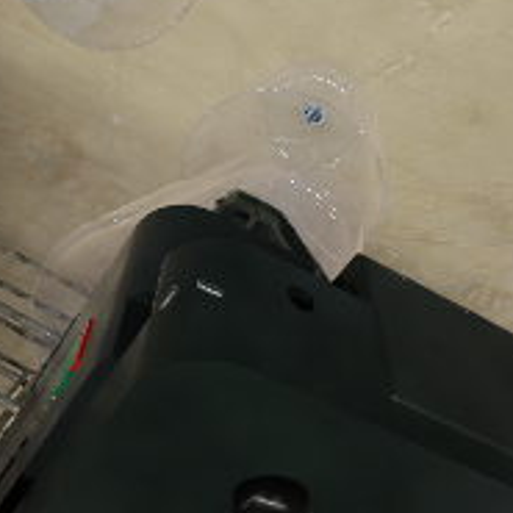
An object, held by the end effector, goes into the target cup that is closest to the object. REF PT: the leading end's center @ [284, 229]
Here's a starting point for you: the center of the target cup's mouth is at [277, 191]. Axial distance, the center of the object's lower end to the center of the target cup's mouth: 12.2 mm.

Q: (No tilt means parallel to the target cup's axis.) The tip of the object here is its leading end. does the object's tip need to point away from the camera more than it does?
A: no

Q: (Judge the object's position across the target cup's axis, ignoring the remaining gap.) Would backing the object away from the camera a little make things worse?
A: Yes

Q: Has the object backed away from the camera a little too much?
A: Yes

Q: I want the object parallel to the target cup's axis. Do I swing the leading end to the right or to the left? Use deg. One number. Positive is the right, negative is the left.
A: -9

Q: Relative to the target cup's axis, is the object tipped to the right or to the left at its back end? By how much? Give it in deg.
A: Left, 9°
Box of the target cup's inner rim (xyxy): [182, 95, 380, 276]
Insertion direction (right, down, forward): [0.25, -0.37, 0.89]
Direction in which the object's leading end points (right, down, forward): [0.38, -0.26, 0.89]
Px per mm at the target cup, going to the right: 2.6
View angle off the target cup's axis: 30°
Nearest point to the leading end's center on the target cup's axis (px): [270, 206]
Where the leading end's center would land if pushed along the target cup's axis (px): [290, 214]
